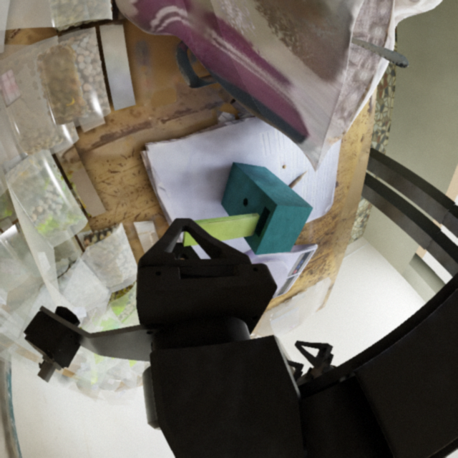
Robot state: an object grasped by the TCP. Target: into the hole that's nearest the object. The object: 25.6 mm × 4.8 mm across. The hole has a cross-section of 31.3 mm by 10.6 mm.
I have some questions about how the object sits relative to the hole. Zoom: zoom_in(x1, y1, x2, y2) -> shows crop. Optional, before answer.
zoom_in(160, 140, 280, 260)
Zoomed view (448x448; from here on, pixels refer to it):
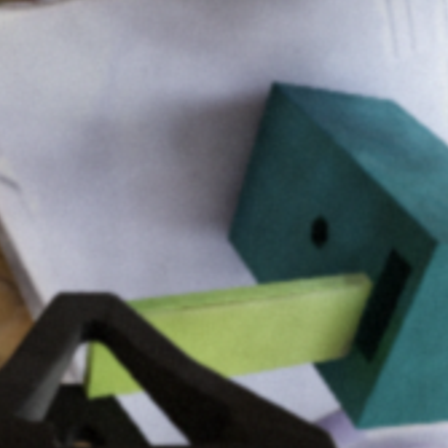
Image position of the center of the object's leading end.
(355, 315)
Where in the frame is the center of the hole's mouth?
(381, 306)
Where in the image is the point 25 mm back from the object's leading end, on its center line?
(276, 326)
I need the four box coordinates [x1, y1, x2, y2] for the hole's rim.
[352, 246, 412, 365]
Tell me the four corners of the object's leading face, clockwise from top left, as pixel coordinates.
(363, 272), (372, 282), (346, 356), (338, 346)
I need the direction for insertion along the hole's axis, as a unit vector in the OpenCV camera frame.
[0.88, -0.01, 0.47]
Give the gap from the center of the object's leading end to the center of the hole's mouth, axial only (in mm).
2.2 mm
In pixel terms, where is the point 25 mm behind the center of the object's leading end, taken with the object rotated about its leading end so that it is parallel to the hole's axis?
(275, 315)
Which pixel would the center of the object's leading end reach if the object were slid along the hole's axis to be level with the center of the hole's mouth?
(361, 315)
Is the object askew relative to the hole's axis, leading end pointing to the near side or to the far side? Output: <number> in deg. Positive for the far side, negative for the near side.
1.4
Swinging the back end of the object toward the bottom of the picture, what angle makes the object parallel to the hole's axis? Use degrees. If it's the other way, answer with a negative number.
-6.8
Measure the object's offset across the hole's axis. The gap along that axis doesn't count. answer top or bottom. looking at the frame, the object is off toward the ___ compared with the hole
bottom
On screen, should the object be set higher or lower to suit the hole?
higher
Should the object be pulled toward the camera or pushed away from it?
pulled
